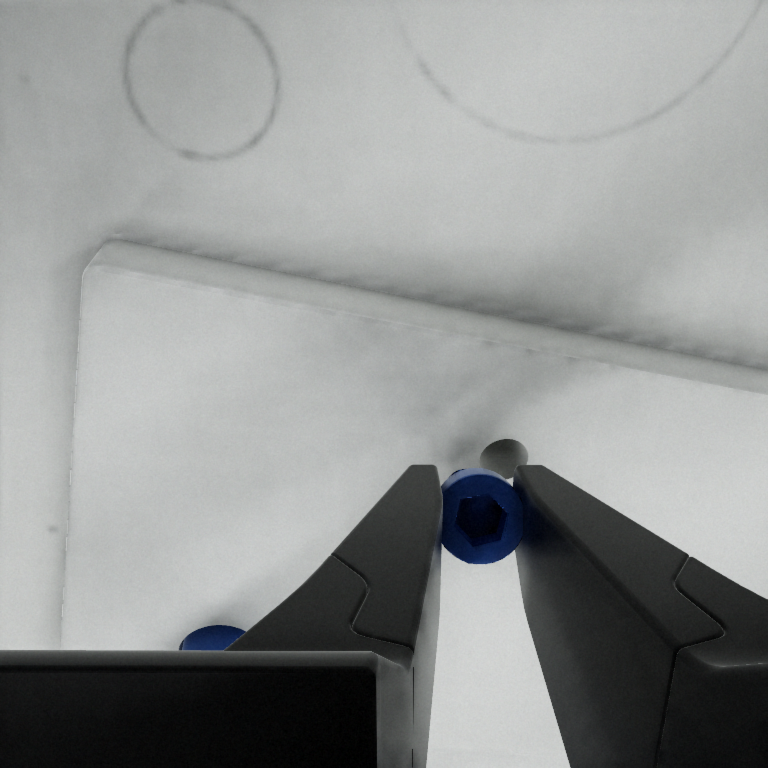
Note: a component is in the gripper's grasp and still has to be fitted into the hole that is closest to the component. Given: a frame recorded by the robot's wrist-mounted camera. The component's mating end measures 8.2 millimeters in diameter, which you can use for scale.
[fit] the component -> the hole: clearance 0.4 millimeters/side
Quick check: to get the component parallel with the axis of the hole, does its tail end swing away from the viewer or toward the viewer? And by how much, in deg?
Away, 30°

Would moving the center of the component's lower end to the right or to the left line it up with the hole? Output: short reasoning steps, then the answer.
Leading end at [466, 491], hole at [503, 460]
Gap along the axis ≈ 5.5 mm
Pushed straight in, it lands at [460, 472]
Its miss has a component of 44.9 px to the left
Scale that way ≈ 5.44 px/mm
Offset = 44.9 / 5.44 = 8.3 mm
So: Right

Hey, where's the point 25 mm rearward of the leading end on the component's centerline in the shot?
[478, 514]

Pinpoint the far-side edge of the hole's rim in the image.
[510, 478]

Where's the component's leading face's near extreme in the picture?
[457, 469]

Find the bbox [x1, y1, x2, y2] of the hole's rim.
[479, 440, 527, 479]
